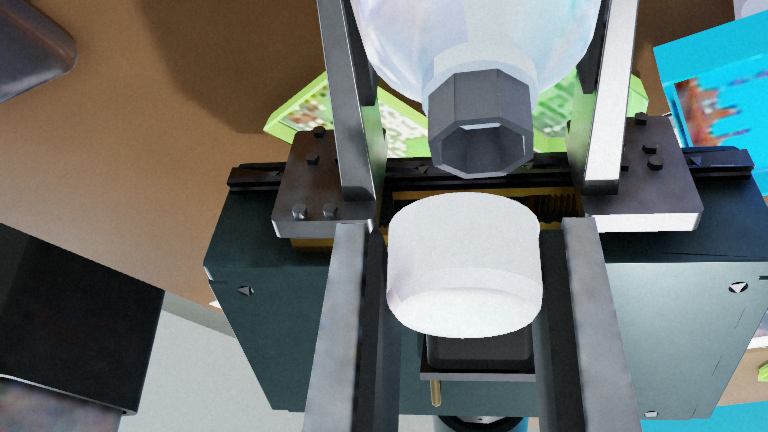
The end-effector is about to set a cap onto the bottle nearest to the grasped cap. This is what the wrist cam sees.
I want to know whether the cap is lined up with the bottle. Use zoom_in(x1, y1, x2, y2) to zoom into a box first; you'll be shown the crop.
zoom_in(340, 50, 660, 370)
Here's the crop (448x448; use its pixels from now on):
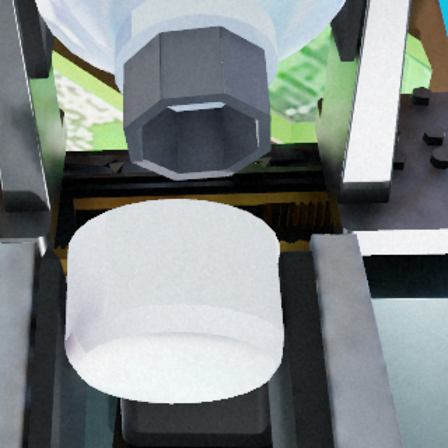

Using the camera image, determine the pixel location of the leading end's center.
(172, 254)

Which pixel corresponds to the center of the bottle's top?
(197, 139)

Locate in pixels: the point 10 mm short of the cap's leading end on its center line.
(174, 342)

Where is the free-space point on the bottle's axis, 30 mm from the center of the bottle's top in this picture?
(208, 397)

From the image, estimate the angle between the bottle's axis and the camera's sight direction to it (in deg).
55 degrees

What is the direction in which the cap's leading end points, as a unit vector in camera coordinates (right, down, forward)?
[0.04, -0.87, 0.50]

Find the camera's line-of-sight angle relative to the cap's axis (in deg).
61 degrees

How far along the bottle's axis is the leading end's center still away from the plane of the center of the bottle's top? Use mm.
14.3 mm

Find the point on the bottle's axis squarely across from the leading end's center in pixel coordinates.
(202, 252)

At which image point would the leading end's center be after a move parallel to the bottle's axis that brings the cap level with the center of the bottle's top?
(169, 143)

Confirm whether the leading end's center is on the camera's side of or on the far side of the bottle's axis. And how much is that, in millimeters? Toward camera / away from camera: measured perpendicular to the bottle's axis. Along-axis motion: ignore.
Far side, 0.4 mm

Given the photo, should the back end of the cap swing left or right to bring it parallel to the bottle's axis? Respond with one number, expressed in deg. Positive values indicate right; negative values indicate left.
0

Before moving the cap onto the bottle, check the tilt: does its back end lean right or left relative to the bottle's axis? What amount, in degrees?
0 degrees

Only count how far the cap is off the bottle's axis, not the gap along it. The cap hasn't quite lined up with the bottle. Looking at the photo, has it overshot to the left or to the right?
It has overshot to the left.

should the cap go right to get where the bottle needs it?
yes
